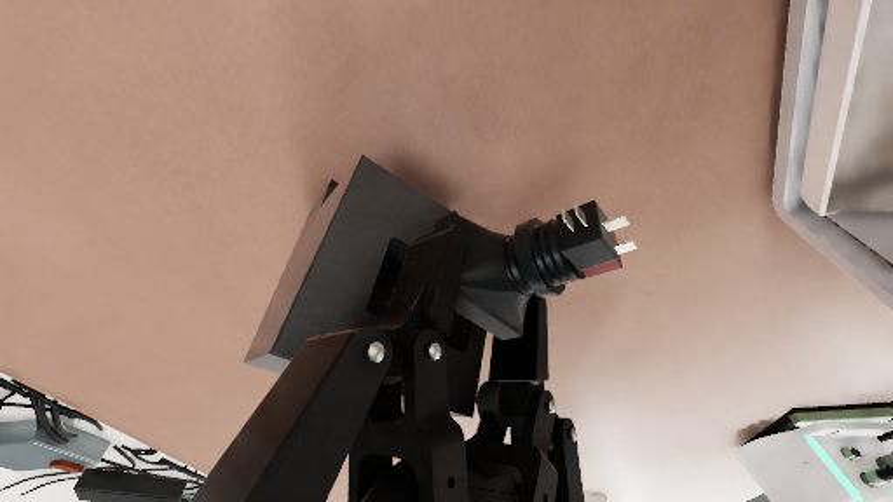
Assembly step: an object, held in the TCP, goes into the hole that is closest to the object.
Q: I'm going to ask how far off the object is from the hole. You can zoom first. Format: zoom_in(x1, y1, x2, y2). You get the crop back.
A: zoom_in(250, 70, 680, 500)
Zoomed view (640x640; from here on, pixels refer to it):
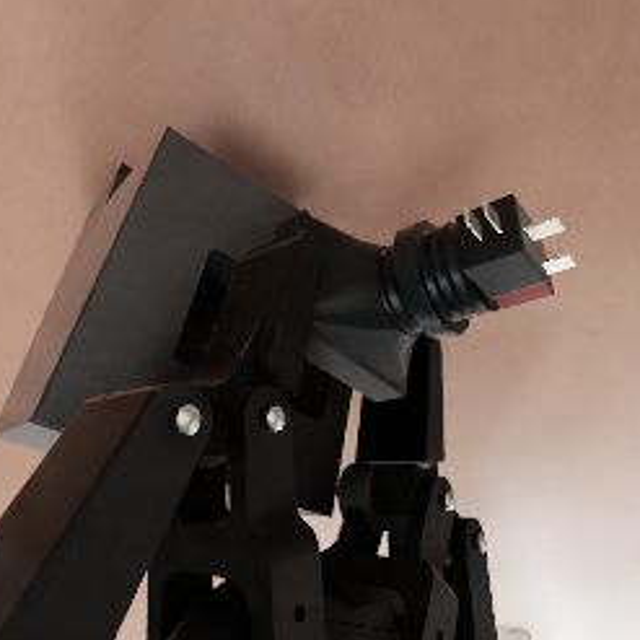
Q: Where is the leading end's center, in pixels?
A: (326, 315)
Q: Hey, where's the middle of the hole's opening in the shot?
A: (267, 335)
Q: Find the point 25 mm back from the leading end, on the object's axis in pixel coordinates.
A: (402, 289)
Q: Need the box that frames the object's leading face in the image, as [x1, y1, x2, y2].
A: [255, 221, 377, 404]
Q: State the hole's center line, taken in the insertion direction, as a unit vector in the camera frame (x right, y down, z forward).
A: [-0.58, 0.30, 0.76]
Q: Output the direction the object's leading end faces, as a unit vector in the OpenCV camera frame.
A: [-0.75, 0.32, 0.58]
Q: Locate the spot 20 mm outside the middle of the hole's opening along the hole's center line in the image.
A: (308, 320)
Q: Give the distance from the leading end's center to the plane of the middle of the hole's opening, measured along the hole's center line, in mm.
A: 17.6
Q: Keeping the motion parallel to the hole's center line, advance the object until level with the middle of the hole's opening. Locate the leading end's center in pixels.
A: (290, 328)
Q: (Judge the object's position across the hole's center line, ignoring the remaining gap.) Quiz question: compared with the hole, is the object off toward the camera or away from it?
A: Away from it
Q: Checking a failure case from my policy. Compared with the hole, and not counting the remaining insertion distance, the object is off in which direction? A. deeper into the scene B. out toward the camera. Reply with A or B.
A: A
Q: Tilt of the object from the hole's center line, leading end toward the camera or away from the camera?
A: toward
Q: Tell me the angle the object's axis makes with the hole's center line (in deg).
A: 14
